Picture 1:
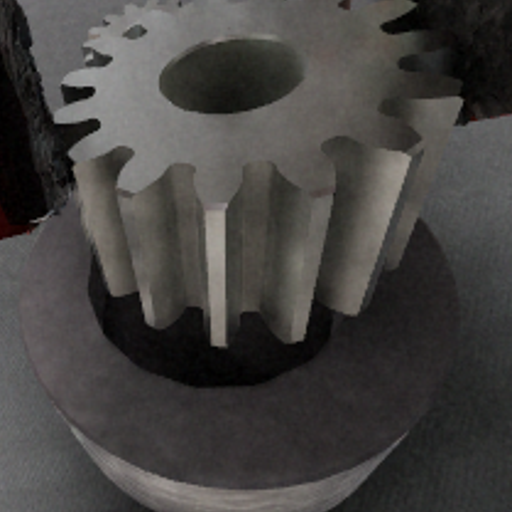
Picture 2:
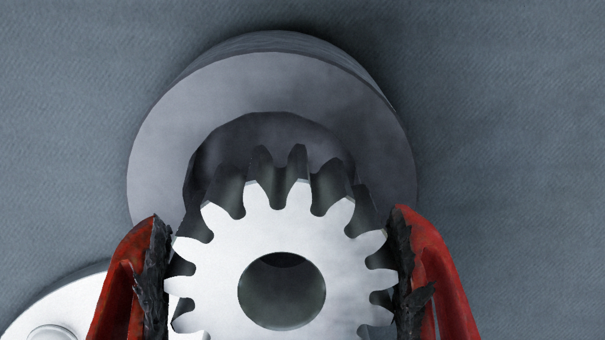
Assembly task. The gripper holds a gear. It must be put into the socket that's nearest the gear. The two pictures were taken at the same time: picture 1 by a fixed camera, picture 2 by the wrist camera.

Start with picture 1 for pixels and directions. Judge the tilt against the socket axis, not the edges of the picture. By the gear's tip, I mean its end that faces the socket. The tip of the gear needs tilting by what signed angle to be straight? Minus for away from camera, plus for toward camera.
-3°
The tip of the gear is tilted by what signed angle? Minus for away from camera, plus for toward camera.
+3°
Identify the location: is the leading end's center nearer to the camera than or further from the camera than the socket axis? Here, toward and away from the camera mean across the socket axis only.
nearer
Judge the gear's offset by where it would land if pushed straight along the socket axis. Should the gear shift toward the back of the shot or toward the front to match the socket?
Toward the back
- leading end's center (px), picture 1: x=230, y=223
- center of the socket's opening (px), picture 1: x=207, y=270
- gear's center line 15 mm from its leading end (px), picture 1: x=230, y=143
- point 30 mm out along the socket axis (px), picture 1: x=203, y=141
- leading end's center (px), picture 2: x=283, y=235
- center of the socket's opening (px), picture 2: x=272, y=197
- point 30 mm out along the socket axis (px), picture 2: x=267, y=258
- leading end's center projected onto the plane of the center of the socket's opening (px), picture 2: x=284, y=207
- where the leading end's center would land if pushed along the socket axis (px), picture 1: x=228, y=279
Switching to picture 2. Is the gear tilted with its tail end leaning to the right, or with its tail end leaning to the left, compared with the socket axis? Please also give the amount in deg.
0 deg
